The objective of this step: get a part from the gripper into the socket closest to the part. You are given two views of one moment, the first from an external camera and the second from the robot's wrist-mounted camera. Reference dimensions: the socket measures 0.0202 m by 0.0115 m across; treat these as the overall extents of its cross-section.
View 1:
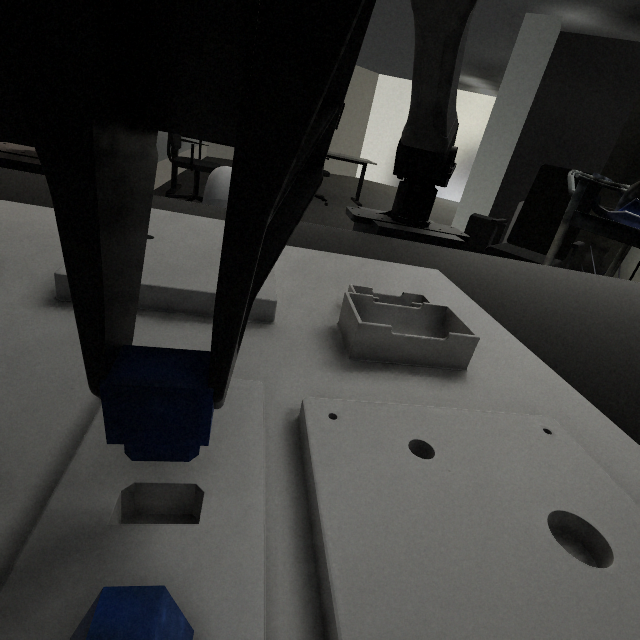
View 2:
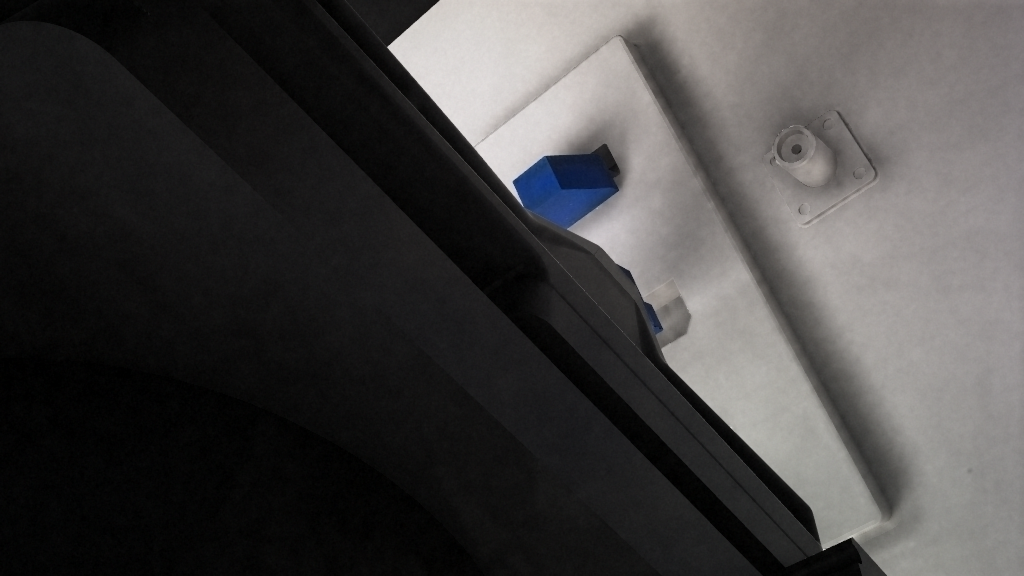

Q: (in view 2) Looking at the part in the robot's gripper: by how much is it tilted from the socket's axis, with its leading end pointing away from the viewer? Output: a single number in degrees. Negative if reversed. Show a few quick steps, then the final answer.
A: Leading end at [621, 334]
10 mm back along its center line: [594, 323]
If it were straight, that would be at [596, 329]
The difference has a component of 3.5 px away from the viewer
At about 4.68 px/mm, that's 3.5 / 4.68 = 0.7 mm
Its back end leans asin(0.7 / 10) = 4° that way, so its leading end points toward the viewer
Answer: -4

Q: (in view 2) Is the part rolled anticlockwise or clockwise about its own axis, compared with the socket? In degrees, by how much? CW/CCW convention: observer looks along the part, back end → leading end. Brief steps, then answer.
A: Across its leading end, its midline runs from [588, 356] to [655, 312]
Matched to the socket, that would run from [587, 355] to [655, 313]
So it's rolled about 1° anticlockwise
Answer: 1° anticlockwise

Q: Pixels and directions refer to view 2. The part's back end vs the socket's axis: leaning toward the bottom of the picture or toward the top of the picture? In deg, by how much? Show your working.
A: Leading end at [621, 334]
10 mm back along its center line: [594, 323]
If it were straight, that would be at [596, 329]
The difference has a component of 4.6 px toward the top of the picture
At about 5.37 px/mm, that's 4.6 / 5.37 = 0.9 mm
Its back end leans asin(0.9 / 10) = 5° that way, so its leading end points toward the bottom of the picture
Answer: 5° up

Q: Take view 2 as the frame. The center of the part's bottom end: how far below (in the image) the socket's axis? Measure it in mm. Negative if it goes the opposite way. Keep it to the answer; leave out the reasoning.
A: +2.7

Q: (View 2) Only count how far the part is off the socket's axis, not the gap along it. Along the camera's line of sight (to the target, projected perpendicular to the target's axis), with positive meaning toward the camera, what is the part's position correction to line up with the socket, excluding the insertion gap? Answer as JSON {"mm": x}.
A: {"mm": -2.8}

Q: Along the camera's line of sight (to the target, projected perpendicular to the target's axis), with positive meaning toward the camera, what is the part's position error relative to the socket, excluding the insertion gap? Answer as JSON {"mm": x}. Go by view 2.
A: {"mm": 2.8}
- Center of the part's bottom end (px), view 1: [164, 447]
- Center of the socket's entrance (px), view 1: [160, 502]
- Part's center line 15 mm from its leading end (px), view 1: [163, 403]
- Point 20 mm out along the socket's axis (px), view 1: [162, 442]
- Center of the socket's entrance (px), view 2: [644, 326]
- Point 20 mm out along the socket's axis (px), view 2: [598, 315]
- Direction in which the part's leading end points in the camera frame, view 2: [0.59, 0.24, 0.77]
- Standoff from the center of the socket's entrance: 14.5 mm
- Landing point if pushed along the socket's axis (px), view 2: [653, 342]
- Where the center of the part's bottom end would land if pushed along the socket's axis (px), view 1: [162, 489]

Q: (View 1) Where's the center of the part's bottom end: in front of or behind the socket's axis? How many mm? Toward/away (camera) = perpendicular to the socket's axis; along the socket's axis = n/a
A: 3.8 mm behind

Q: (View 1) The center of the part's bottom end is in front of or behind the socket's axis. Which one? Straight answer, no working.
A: Behind
